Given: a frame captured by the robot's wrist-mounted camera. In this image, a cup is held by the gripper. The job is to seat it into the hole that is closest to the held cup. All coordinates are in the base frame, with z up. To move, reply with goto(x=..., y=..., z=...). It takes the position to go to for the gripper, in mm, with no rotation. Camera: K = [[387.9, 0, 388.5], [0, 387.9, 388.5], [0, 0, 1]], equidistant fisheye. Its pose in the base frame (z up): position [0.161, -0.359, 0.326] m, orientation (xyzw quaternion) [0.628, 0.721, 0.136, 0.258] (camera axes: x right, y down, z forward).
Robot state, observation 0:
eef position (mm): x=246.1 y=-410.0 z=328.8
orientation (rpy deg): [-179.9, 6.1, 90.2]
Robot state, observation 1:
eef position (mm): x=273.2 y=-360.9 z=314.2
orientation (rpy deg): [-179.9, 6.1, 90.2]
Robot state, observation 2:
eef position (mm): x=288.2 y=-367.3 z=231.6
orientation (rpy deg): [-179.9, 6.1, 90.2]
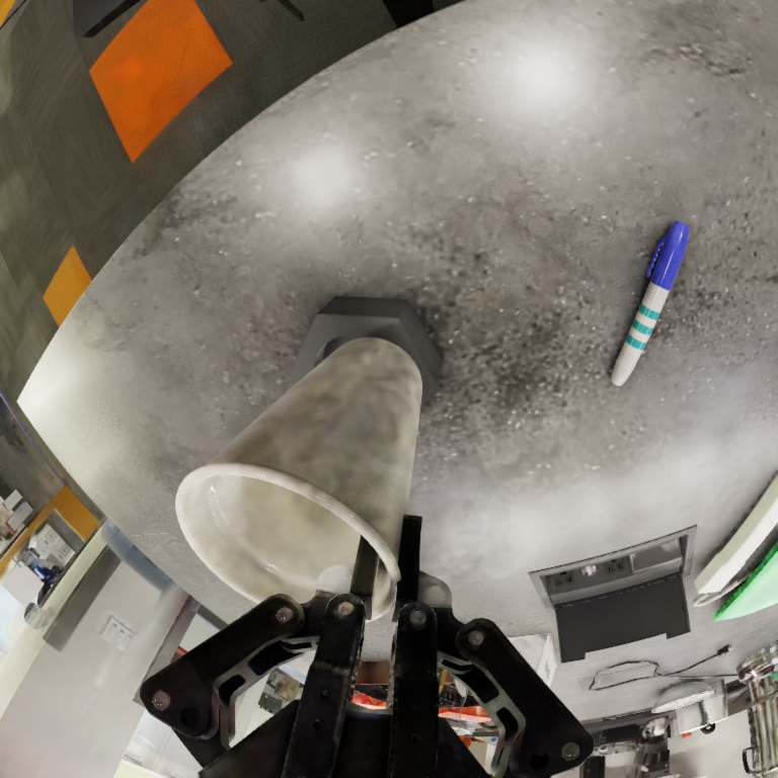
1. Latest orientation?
[-179.9, 6.1, 90.2]
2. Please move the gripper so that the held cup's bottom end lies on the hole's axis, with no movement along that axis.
goto(x=304.4, y=-383.2, z=231.6)
